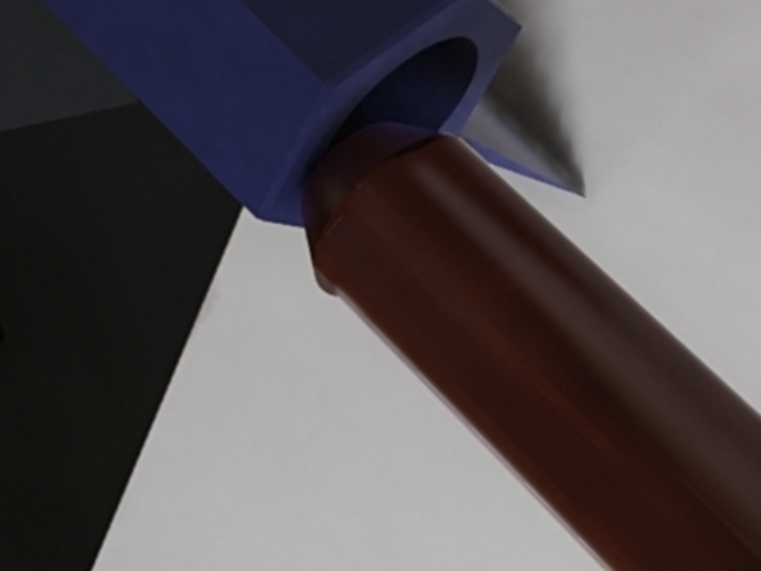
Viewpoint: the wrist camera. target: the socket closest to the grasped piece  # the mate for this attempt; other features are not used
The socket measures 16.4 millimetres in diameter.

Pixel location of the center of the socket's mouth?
(400, 118)

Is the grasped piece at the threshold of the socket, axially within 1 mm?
Yes

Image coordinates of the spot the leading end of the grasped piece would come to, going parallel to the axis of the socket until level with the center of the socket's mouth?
(339, 159)

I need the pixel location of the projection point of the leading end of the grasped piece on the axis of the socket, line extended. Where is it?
(409, 127)

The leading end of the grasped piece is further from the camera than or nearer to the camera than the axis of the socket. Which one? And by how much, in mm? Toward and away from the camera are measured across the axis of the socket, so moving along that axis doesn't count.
Nearer, 3 mm

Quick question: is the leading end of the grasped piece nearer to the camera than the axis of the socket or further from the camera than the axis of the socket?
Nearer

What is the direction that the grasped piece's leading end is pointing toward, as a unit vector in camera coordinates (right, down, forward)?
[-0.70, -0.59, 0.40]

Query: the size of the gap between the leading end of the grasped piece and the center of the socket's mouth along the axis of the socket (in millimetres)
1 mm

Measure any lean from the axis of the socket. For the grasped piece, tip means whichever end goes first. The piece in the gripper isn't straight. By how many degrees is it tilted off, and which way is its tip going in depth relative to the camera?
11°, tip away from the camera

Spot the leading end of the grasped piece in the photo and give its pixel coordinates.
(348, 168)

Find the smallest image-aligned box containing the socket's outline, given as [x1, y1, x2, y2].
[317, 36, 478, 198]

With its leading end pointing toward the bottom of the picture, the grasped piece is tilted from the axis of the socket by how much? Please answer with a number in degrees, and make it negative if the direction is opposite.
1

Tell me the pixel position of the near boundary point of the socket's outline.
(372, 87)
